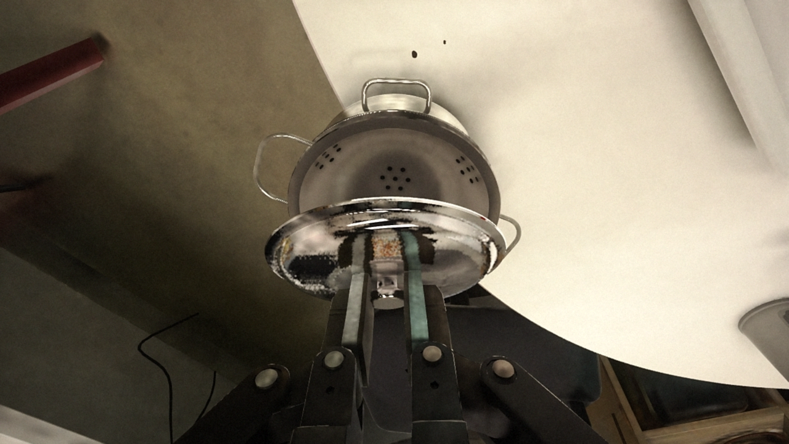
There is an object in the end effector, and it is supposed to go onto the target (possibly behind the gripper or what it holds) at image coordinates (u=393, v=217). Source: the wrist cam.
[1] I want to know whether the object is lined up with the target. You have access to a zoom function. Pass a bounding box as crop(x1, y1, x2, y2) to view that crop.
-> crop(180, 30, 540, 390)
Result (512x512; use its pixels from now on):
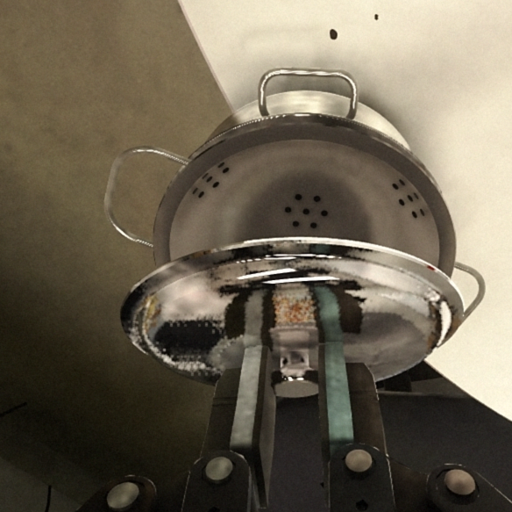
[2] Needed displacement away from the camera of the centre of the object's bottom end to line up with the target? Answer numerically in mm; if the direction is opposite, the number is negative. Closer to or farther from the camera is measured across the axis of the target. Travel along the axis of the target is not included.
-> -0.7
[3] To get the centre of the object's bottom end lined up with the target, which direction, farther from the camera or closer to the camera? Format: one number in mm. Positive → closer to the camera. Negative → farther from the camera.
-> 0.7
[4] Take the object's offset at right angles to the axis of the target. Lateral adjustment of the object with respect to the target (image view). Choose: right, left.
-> Right
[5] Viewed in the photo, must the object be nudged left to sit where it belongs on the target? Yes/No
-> No
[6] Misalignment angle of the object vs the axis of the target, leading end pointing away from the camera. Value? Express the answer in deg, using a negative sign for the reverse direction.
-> -21
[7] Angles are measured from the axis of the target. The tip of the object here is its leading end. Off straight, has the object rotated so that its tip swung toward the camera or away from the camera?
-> Toward the camera
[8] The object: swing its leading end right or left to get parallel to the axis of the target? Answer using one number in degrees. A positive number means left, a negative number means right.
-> -4
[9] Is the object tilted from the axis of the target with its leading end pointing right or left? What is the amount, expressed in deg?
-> Left, 4 degrees
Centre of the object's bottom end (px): (293, 328)
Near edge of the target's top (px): (311, 122)
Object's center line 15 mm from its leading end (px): (295, 377)
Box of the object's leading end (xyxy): [120, 236, 463, 381]
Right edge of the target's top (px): (454, 273)
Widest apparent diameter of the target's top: 306 px
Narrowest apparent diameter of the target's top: 242 px
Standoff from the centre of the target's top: 28.7 mm
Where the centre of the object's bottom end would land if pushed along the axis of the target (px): (297, 267)
